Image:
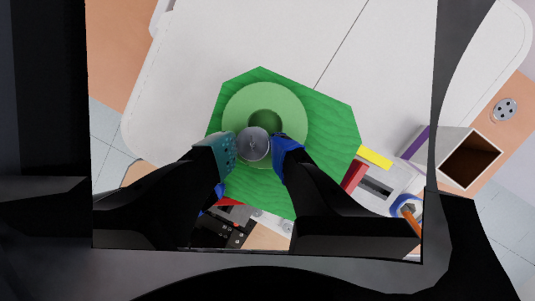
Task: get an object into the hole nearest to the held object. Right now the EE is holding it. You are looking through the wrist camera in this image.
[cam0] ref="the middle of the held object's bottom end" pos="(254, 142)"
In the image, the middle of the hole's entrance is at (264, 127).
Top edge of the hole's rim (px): (264, 108)
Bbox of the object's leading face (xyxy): [239, 126, 270, 157]
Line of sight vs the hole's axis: 4°
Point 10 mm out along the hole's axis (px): (264, 128)

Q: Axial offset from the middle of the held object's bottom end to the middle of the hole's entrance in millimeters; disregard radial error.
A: Unclear from nearly end-on: roughly 0 to 5 mm. A look from the side would help.
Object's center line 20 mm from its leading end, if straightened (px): (252, 146)
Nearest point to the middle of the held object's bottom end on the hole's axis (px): (264, 127)
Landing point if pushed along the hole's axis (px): (255, 141)

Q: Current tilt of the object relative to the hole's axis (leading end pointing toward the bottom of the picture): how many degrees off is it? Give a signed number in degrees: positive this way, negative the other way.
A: 1

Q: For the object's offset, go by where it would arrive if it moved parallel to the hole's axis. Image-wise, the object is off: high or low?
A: Low

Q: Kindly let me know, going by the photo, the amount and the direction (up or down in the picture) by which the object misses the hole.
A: Down, 11.0 mm
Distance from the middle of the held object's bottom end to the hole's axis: 13.3 mm
